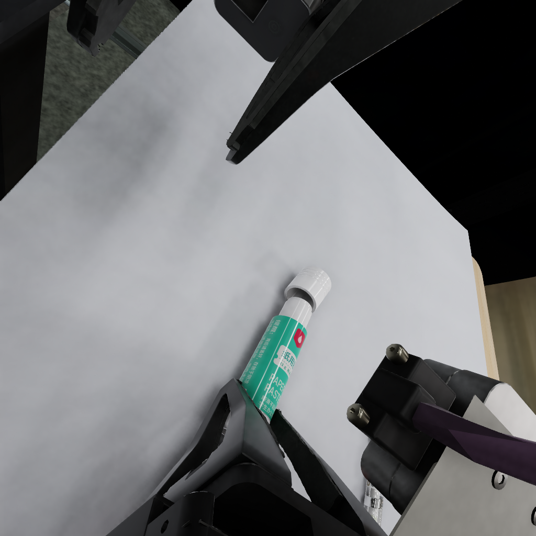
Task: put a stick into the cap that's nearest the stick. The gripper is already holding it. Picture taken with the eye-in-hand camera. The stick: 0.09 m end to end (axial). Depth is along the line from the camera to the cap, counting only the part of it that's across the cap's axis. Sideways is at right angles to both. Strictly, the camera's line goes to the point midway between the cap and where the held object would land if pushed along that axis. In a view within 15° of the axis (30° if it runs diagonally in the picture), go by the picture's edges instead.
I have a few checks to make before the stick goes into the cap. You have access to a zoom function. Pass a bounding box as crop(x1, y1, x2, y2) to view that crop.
crop(220, 280, 360, 420)
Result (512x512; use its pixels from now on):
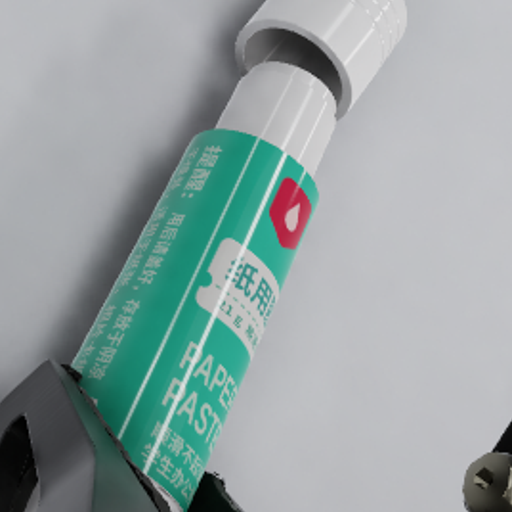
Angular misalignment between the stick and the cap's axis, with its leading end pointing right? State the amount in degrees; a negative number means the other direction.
-9.9
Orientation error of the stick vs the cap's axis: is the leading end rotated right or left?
left
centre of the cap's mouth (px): [291, 73]
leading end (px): [291, 93]
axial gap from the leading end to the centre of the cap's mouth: 3 mm
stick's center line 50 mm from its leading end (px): [179, 327]
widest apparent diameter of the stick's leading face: 95 px
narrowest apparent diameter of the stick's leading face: 53 px
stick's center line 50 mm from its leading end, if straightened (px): [142, 286]
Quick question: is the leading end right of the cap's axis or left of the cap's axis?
right
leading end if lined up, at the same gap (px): [283, 84]
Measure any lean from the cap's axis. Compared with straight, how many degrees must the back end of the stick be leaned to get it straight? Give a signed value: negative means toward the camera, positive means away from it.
-5.0°
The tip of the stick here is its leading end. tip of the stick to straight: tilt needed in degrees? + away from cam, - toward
+5.0°
